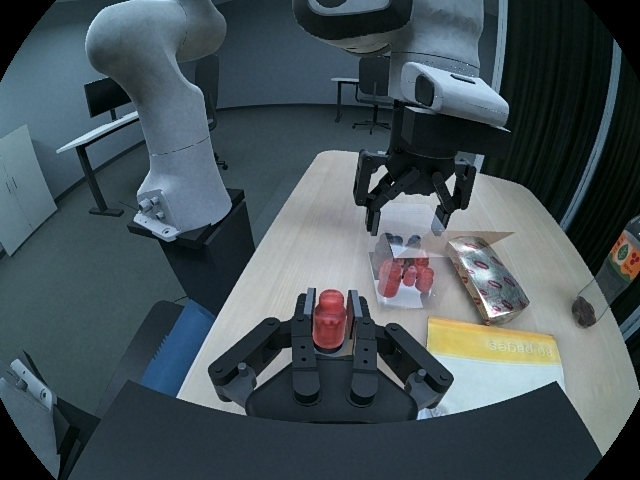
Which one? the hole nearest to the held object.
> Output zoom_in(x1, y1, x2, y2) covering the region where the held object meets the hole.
zoom_in(280, 280, 380, 380)
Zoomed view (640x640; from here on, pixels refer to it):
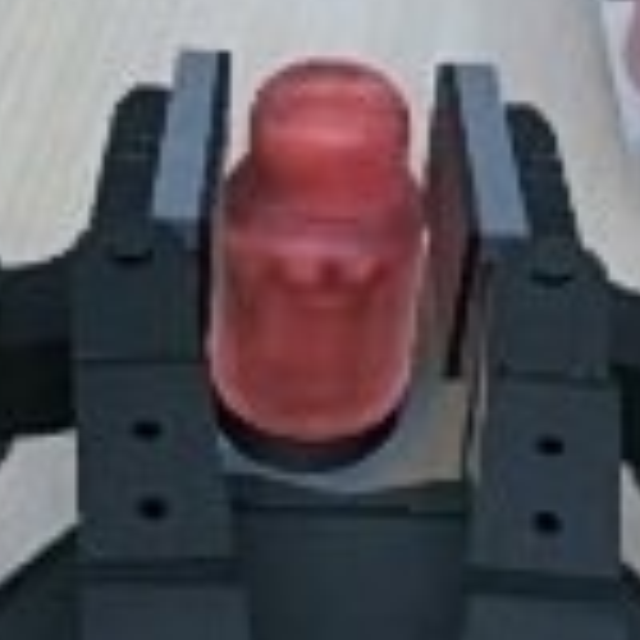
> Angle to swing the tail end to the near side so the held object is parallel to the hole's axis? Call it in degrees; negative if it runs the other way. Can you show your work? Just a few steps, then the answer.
Leading end at (309, 367)
50 mm back along its center line: (330, 109)
If it were straight, that would be at (322, 177)
The difference has a component of 75.3 px to the far side
At about 6.44 px/mm, that's 75.3 / 6.44 = 11.7 mm
Its tail end leans asin(11.7 / 50) = 14° that way, so its leading end points to the near side
Answer: 14
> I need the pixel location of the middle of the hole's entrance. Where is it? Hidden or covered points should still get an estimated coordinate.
(306, 382)
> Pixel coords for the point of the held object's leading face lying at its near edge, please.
(305, 443)
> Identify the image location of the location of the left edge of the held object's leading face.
(211, 360)
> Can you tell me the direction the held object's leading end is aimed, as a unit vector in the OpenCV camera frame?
[-0.03, 0.90, 0.44]
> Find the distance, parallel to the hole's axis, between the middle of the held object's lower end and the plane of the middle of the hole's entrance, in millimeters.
5.5 mm
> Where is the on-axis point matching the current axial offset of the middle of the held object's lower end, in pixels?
(307, 365)
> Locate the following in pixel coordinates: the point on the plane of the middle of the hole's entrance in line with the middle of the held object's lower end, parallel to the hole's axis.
(308, 384)
